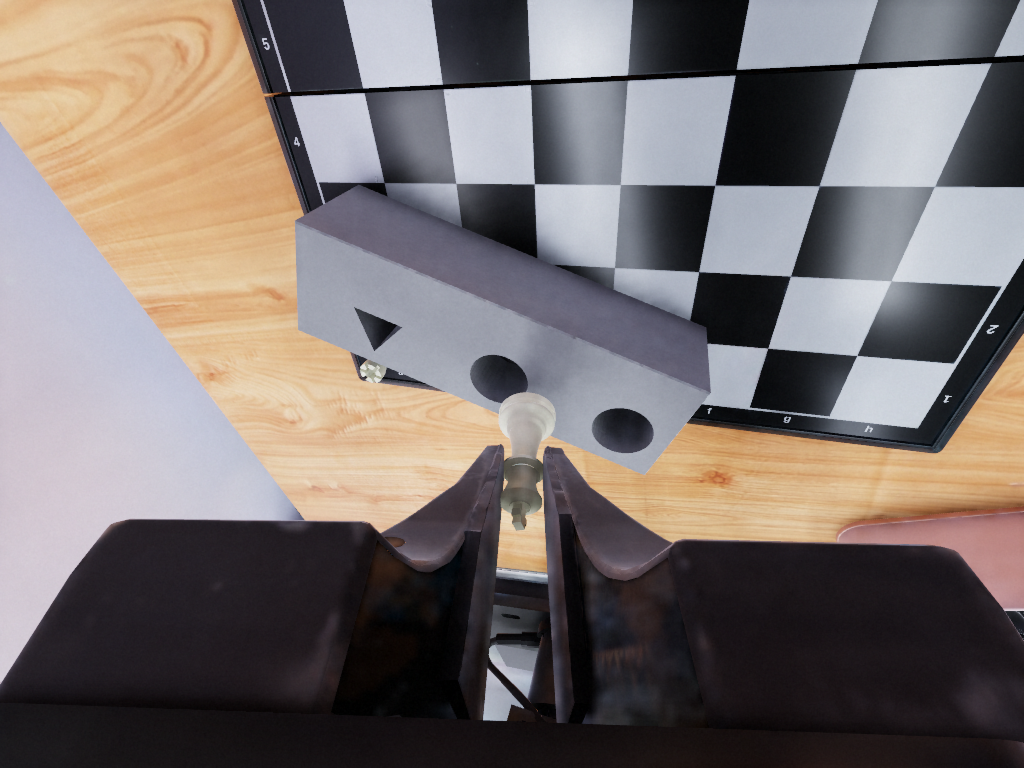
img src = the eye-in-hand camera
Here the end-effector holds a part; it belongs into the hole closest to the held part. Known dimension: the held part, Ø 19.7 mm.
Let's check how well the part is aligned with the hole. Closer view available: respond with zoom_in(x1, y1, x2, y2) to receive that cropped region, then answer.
zoom_in(380, 320, 640, 580)
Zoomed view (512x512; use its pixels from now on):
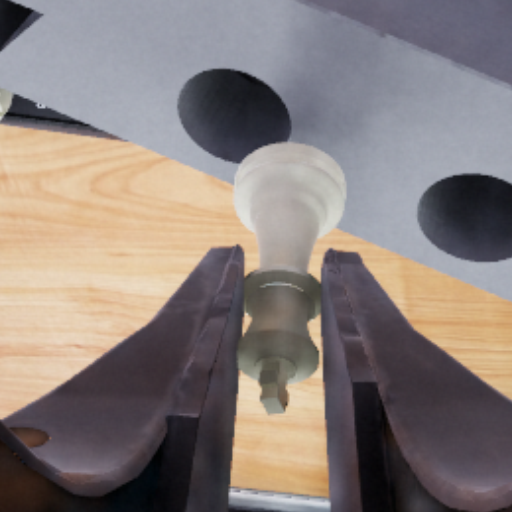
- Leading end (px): x=290, y=183
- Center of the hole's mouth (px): x=233, y=118
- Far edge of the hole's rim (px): x=217, y=157
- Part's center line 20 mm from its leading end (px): x=283, y=267
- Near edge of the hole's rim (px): x=250, y=74
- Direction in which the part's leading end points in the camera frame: [0.08, -0.63, 0.77]
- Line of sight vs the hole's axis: 42°
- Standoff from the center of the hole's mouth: 17.4 mm
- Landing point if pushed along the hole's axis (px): x=312, y=124
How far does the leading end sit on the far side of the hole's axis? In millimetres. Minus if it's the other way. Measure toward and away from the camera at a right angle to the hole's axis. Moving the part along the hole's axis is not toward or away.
-6.6
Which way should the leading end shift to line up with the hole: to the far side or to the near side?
Far side
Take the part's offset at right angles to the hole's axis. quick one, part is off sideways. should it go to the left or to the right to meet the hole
to the left
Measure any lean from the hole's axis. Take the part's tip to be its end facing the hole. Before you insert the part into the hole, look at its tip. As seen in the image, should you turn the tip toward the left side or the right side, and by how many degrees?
The right side, 11 degrees
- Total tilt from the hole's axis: 11°
